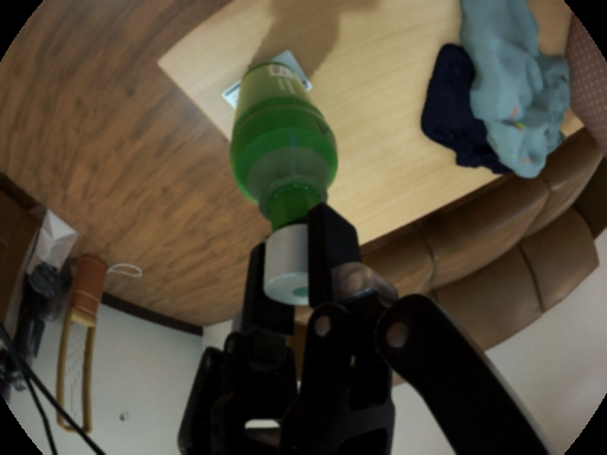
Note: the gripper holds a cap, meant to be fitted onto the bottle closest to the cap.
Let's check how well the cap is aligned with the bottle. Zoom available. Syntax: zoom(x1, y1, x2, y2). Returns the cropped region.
zoom(220, 180, 350, 310)
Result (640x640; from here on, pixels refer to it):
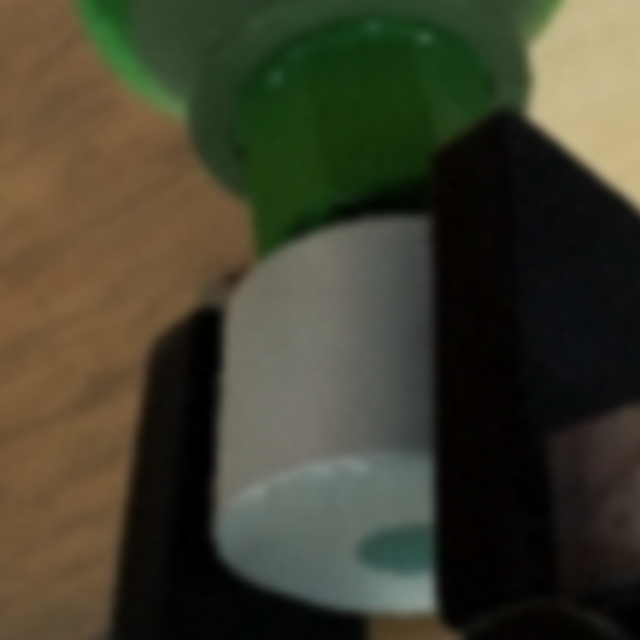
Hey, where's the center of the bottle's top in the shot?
(396, 267)
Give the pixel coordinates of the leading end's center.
(406, 322)
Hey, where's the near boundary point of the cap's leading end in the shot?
(382, 210)
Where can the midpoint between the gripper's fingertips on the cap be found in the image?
(397, 284)
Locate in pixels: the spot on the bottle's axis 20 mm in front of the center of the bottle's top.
(439, 469)
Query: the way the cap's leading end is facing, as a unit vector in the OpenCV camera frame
[-0.04, -0.78, 0.62]
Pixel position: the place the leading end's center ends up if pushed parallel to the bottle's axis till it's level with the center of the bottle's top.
(394, 265)
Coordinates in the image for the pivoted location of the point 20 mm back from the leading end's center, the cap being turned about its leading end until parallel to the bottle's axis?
(453, 538)
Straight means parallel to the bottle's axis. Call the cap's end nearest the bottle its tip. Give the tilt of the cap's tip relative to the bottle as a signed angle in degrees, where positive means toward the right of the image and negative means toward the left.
+8°
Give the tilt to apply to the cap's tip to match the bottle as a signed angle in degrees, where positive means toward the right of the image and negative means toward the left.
-8°
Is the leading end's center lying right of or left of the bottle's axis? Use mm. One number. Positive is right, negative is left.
-0.1
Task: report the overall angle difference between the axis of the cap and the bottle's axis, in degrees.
8°
